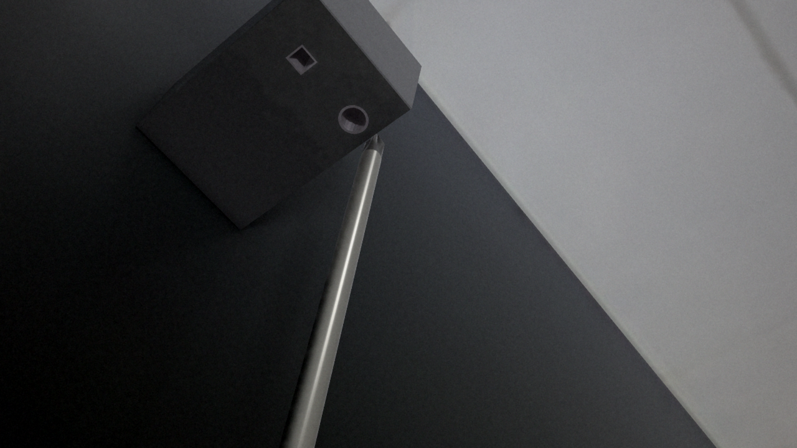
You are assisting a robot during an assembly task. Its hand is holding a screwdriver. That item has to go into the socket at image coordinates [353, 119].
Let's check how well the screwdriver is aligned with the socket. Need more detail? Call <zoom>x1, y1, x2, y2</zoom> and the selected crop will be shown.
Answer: <zoom>310, 80, 440, 210</zoom>
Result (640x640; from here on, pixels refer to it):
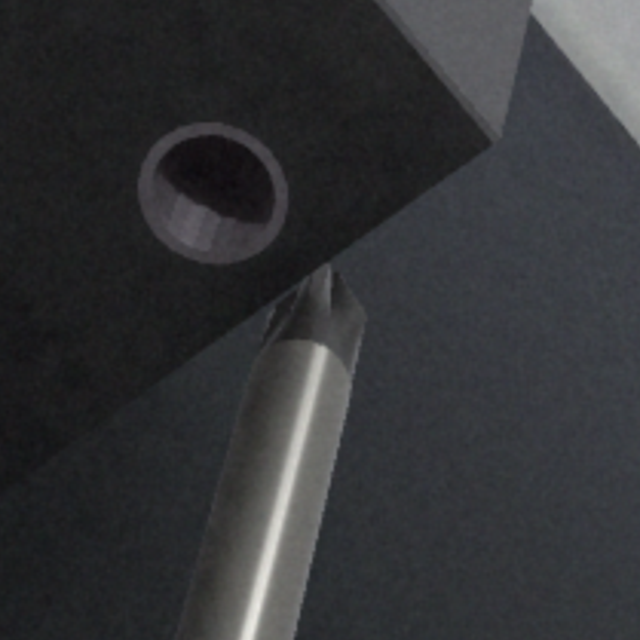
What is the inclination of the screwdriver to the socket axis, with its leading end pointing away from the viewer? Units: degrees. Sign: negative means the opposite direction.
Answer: -1
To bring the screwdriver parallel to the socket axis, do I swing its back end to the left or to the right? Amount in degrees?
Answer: 1 deg left
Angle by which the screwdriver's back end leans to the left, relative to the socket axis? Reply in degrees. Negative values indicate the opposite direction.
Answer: -1
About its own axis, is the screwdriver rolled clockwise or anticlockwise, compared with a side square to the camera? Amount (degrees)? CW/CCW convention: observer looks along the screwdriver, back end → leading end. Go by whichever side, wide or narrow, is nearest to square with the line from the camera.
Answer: 29 deg clockwise
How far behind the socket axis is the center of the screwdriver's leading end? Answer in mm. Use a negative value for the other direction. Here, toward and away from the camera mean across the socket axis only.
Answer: -2.8
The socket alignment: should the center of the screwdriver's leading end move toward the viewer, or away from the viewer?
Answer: Away
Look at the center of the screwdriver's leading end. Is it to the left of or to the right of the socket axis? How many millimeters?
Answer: 7.6 mm right
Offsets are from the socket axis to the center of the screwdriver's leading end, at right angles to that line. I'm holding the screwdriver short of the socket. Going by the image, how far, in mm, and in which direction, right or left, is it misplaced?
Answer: 7.6 mm, right
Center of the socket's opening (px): (213, 193)
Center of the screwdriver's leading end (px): (328, 274)
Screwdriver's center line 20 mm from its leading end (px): (282, 448)
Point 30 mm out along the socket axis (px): (123, 431)
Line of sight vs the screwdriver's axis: 27 deg
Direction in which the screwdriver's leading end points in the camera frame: [0.09, -0.54, 0.84]
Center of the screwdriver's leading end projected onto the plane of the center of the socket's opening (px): (351, 195)
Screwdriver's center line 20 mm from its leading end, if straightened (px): (277, 440)
